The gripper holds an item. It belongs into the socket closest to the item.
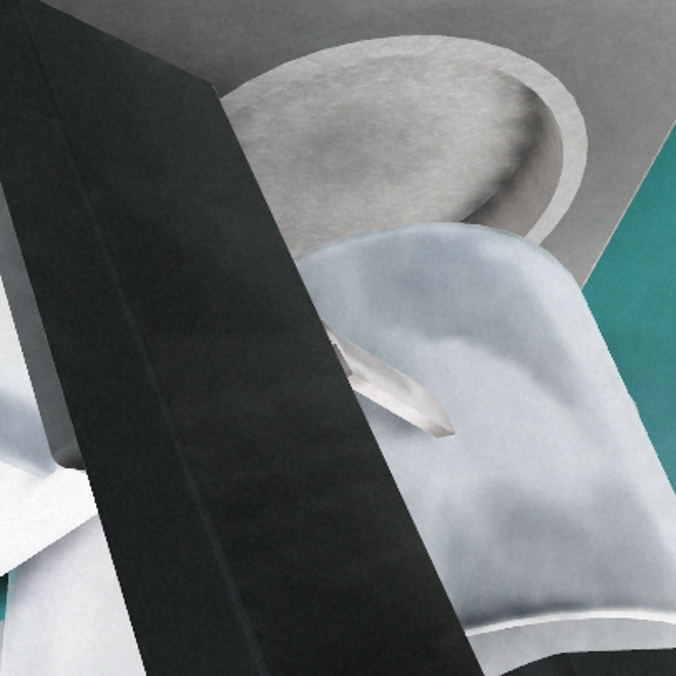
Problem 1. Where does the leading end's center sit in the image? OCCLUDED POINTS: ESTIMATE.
(381, 345)
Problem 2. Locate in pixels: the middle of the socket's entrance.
(362, 202)
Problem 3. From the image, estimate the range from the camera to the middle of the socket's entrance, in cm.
21.3 cm
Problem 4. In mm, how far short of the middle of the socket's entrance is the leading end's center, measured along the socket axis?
22.4 mm
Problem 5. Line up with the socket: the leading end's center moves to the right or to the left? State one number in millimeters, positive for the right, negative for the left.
3.3
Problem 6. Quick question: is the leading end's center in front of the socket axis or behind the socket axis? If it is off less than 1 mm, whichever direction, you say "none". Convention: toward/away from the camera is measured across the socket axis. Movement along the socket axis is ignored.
behind
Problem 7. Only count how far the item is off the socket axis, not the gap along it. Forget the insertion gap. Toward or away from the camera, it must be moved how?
Toward the camera
